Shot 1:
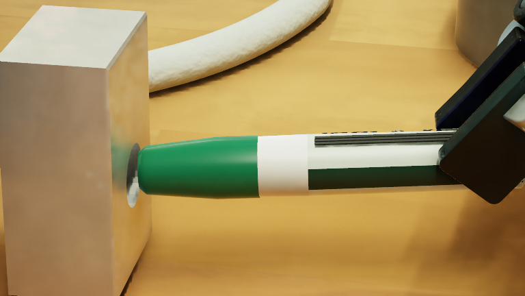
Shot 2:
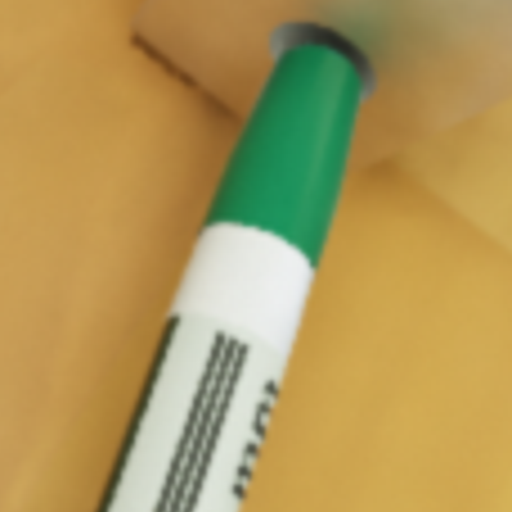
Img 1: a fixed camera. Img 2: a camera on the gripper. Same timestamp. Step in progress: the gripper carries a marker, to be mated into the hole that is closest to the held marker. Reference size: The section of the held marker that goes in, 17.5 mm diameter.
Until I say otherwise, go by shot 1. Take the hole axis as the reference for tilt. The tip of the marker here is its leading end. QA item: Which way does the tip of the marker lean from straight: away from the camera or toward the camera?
The tip leans 6° toward the camera.
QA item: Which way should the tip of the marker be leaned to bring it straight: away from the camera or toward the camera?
The tip should be leaned 6° away from the camera.
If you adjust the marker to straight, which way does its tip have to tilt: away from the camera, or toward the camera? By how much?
Away from the camera, 6 degrees
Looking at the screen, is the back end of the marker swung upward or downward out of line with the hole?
upward
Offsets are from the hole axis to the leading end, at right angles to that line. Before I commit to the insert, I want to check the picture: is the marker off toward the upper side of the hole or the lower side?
It's off toward the upper side in the picture.
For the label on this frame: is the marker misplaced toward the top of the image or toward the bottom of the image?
Top
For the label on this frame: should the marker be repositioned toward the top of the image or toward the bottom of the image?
Bottom
